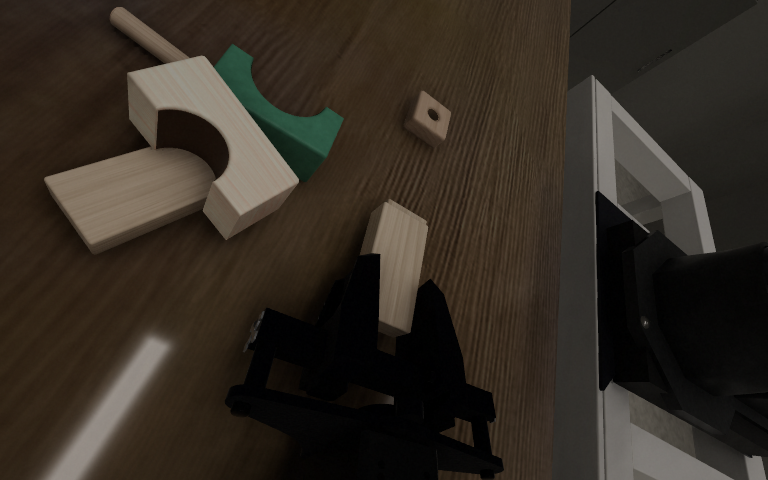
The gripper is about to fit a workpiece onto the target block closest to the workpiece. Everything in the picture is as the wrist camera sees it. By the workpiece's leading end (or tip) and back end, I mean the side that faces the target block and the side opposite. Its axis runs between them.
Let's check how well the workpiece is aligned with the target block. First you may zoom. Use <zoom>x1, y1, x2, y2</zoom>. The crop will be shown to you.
<zoom>220, 110, 530, 420</zoom>
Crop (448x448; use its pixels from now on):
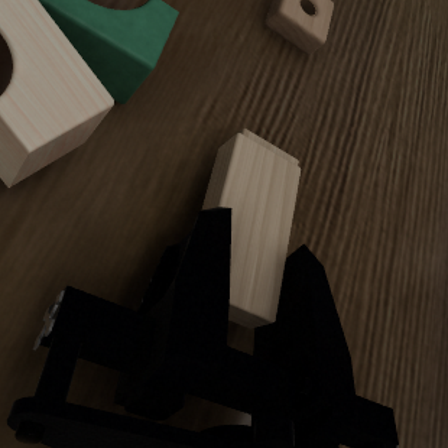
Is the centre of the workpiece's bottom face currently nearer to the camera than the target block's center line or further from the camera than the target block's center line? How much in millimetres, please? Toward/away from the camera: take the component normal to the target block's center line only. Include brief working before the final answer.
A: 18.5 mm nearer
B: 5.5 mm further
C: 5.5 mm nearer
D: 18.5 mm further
Leading end at (233, 233), target block at (257, 205)
Gap along the axis ≈ 4.6 mm
Pushed straight on, it lands at (226, 237)
Its miss has a component of 41.8 px nearer to the camera
Scale that way ≈ 2.26 px/mm
Offset = 41.8 / 2.26 = 18.5 mm
So: A
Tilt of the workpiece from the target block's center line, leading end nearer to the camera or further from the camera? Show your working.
Leading end at (233, 233)
10 mm back along its center line: (249, 224)
If it were straight, that would be at (249, 226)
The difference has a component of 0.8 px further from the camera
At about 2.47 px/mm, that's 0.8 / 2.47 = 0.3 mm
Its back end leans asin(0.3 / 10) = 2° that way, so its leading end points nearer to the camera
So: nearer
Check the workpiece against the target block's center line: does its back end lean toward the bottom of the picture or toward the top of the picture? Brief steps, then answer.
Leading end at (233, 233)
10 mm back along its center line: (249, 224)
If it were straight, that would be at (249, 226)
The difference has a component of 1.0 px toward the top of the picture
At about 3.1 px/mm, that's 1.0 / 3.1 = 0.3 mm
Its back end leans asin(0.3 / 10) = 2° that way, so its leading end points toward the bottom of the picture
So: up
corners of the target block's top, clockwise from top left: (244, 125), (301, 159), (271, 294), (204, 262)
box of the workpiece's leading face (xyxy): [175, 147, 279, 330]
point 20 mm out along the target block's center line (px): (290, 188)
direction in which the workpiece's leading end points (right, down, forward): [-0.54, 0.35, 0.77]
